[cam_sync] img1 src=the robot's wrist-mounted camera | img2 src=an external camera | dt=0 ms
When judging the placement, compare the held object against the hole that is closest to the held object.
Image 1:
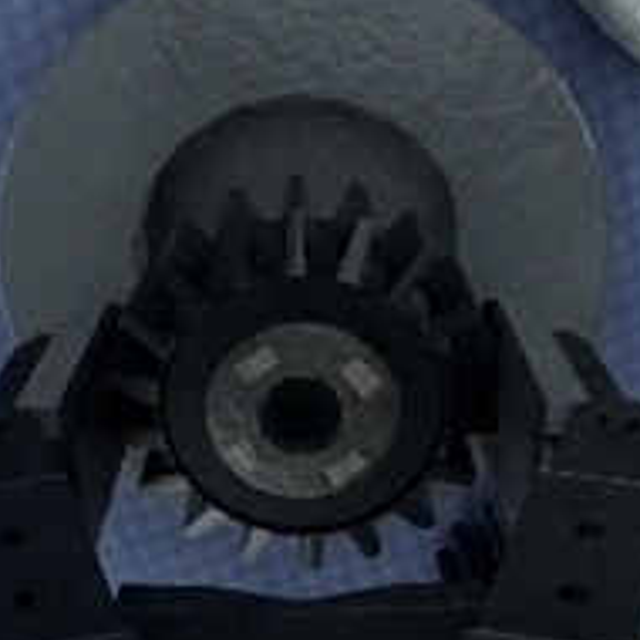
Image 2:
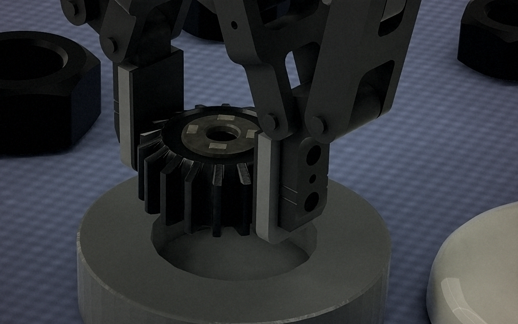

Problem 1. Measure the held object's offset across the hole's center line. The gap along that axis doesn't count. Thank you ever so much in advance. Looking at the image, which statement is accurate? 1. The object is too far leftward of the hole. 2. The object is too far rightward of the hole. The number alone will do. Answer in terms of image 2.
1
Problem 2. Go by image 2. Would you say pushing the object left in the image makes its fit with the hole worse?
Yes
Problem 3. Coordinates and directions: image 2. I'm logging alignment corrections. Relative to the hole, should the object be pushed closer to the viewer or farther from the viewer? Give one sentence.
It should be pushed farther from the viewer.
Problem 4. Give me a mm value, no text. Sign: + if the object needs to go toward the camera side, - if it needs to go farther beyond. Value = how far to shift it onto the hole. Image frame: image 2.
-5.6
